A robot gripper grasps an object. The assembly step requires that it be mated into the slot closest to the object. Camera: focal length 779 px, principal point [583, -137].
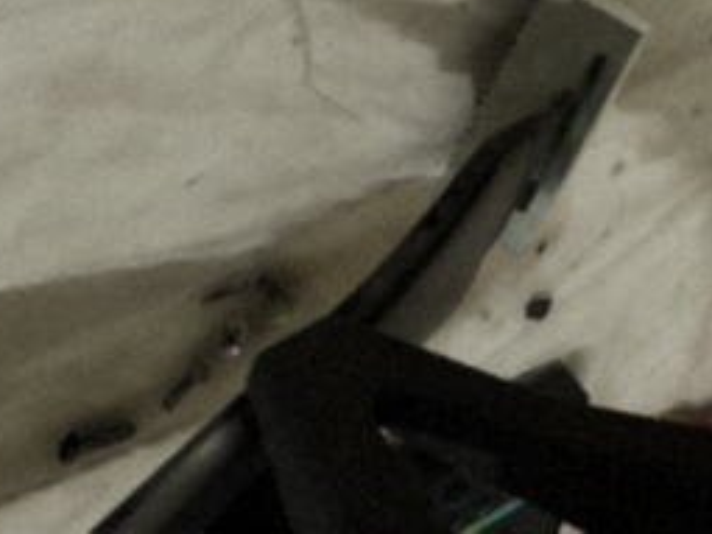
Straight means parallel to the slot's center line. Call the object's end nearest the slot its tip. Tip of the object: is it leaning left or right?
Right.
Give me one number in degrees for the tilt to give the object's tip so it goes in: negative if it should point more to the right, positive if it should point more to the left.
+8°
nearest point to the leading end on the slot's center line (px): [547, 141]
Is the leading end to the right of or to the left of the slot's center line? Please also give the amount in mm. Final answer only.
left, 3 mm
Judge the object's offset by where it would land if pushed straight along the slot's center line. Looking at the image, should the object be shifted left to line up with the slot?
No
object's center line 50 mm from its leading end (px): [429, 262]
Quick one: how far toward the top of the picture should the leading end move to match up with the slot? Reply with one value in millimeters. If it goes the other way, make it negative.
+4
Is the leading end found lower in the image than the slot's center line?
yes
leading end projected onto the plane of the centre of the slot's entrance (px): [548, 147]
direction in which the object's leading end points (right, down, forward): [0.33, -0.02, 0.94]
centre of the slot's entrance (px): [558, 131]
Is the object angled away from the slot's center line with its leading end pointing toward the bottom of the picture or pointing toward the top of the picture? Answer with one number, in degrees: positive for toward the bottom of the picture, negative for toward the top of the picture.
-8
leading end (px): [536, 158]
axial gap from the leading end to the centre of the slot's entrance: 11 mm
